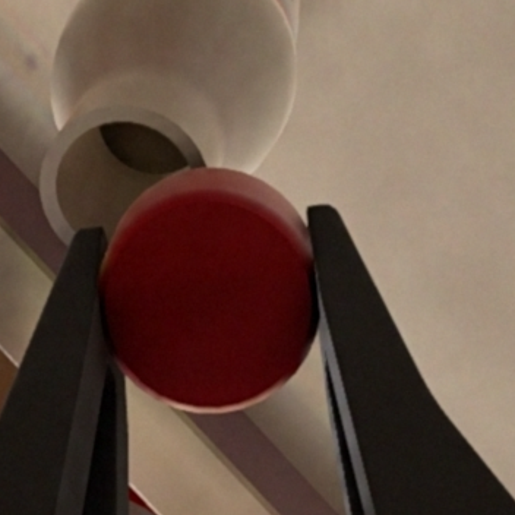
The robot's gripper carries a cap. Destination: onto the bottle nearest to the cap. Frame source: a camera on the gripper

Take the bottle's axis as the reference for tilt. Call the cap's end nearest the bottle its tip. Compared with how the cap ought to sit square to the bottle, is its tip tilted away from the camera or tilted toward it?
Away from the camera

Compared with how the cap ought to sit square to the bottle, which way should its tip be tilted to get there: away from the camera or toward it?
Toward it

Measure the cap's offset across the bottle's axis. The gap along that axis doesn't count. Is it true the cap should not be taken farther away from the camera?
Yes

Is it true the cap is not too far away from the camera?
No

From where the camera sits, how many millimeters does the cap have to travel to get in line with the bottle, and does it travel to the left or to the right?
13.1 mm, to the left

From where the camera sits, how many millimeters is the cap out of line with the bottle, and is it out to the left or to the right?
13.1 mm, to the right
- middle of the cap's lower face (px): (212, 271)
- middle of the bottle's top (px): (124, 188)
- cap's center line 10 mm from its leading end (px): (209, 293)
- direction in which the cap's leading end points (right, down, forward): [0.04, 0.00, 1.00]
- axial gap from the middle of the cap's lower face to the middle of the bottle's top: 4.5 mm
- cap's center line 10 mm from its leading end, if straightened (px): (205, 308)
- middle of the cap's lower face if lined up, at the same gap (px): (119, 201)
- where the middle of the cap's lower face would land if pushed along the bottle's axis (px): (215, 256)
